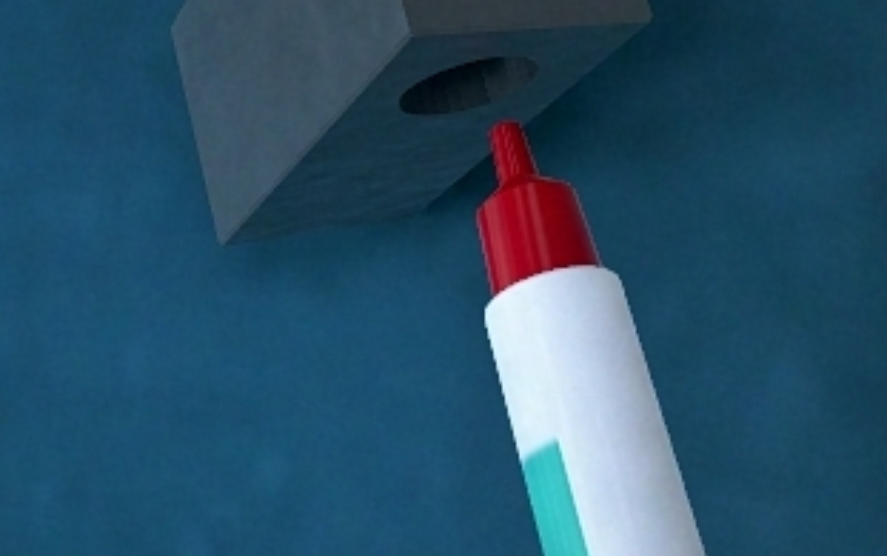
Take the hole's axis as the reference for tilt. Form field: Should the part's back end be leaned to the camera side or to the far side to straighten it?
The back end should be leaned 12° to the far side.

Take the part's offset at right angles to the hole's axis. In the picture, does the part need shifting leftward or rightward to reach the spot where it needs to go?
It needs shifting leftward.
